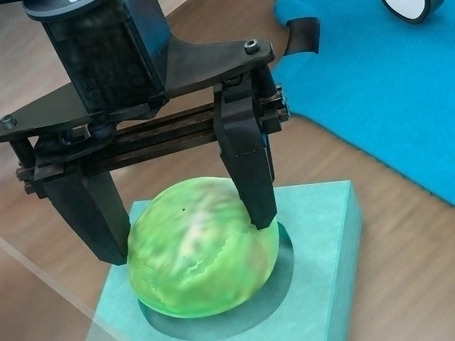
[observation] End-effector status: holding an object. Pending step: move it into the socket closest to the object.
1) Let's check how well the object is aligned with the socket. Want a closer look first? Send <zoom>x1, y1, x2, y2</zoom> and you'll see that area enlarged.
<zoom>100, 81, 360, 341</zoom>
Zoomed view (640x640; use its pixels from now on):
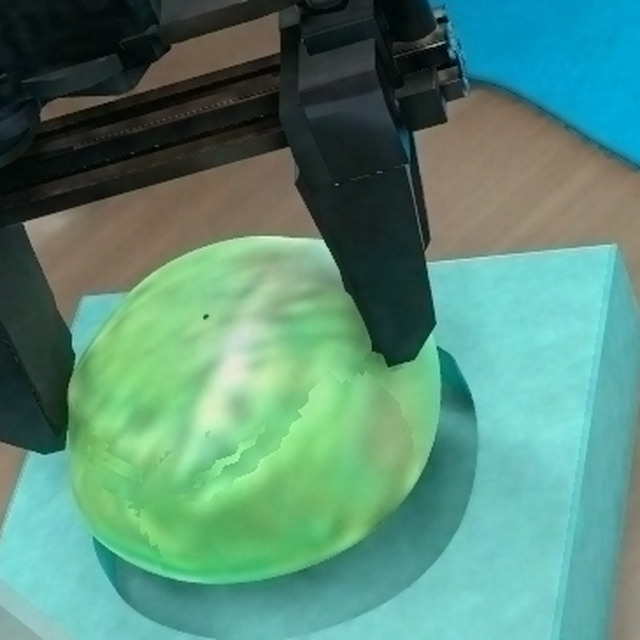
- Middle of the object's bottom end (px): (262, 433)
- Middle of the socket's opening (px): (287, 475)
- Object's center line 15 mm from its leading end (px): (229, 369)
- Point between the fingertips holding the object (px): (229, 357)
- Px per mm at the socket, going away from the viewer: 4.4
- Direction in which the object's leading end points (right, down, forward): [0.33, 0.70, 0.63]
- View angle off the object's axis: 47.1°
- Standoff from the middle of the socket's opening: 0.72 cm
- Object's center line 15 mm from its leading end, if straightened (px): (231, 368)
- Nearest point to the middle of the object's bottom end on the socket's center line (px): (272, 445)
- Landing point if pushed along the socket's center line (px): (277, 462)
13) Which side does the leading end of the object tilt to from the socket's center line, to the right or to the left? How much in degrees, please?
1.2° right
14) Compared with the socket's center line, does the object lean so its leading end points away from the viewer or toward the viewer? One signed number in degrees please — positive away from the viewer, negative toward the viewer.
+0.2
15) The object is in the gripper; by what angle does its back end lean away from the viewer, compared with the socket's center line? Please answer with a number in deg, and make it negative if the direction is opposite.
-0.2
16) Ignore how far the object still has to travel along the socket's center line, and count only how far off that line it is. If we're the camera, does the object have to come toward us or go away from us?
toward us
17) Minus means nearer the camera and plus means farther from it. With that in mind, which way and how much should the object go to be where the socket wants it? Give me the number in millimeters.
-3.6 mm
